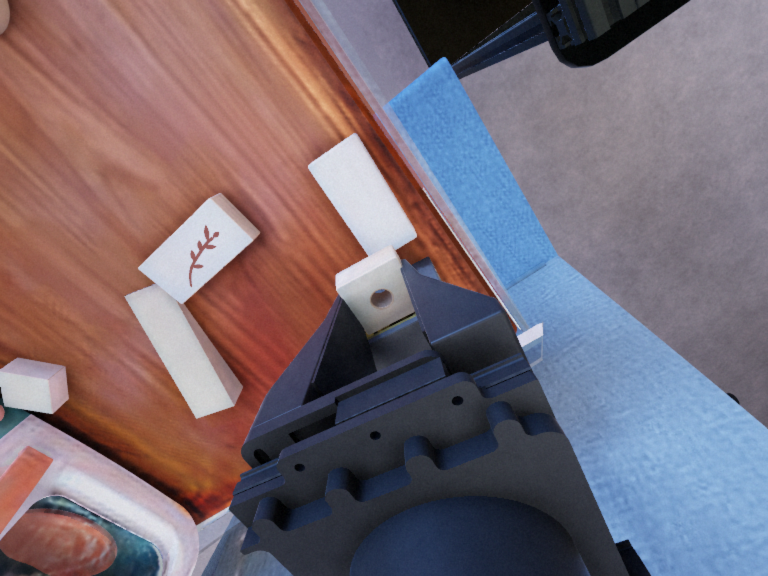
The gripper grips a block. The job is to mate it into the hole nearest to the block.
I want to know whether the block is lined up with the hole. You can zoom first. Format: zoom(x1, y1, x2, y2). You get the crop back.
zoom(300, 210, 470, 380)
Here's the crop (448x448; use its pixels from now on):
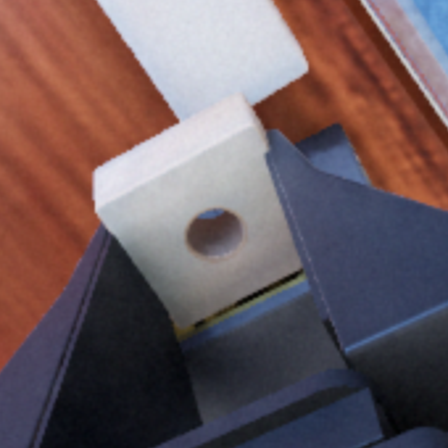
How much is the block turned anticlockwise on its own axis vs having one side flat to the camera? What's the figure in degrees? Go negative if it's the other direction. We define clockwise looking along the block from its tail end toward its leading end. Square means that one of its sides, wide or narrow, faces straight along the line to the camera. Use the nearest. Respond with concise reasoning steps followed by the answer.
Across its leading end, its midline runs from (176, 309) to (321, 234)
Square to the camera, that would run from (178, 316) to (317, 228)
So it's rolled about 9° clockwise
Final answer: -9
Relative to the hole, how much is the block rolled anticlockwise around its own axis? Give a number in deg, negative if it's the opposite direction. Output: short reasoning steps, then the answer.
Across its leading end, its midline runs from (176, 309) to (321, 234)
Matched to the hole, that would run from (176, 307) to (322, 236)
So it's rolled about 3° anticlockwise
Final answer: 3
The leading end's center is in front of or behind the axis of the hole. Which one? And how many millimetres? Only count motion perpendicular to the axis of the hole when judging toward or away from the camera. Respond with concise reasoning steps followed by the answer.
Leading end at (248, 272), hole at (217, 292)
Gap along the axis ≈ 1.5 mm
Pushed straight in, it lands at (251, 278)
Its miss has a component of 7.1 px toward the viewer
Scale that way ≈ 2.47 px/mm
Offset = 7.1 / 2.47 = 2.9 mm
Final answer: 2.9 mm in front
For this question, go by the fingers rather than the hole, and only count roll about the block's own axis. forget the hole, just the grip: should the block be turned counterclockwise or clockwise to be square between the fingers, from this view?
clockwise
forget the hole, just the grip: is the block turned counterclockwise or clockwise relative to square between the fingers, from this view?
counterclockwise
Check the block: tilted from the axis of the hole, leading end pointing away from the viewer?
Yes
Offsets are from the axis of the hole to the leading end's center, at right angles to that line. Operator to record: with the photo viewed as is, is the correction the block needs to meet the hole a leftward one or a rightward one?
Leftward
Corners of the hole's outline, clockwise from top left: (143, 306), (289, 232), (300, 276), (140, 355)
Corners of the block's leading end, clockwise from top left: (173, 287), (313, 214), (330, 255), (180, 333)
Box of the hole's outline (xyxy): [140, 232, 300, 355]
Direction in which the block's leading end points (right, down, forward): [0.47, 0.75, 0.47]
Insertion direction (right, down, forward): [0.48, 0.79, 0.39]
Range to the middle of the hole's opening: 17.9 cm
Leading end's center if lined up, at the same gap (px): (213, 286)
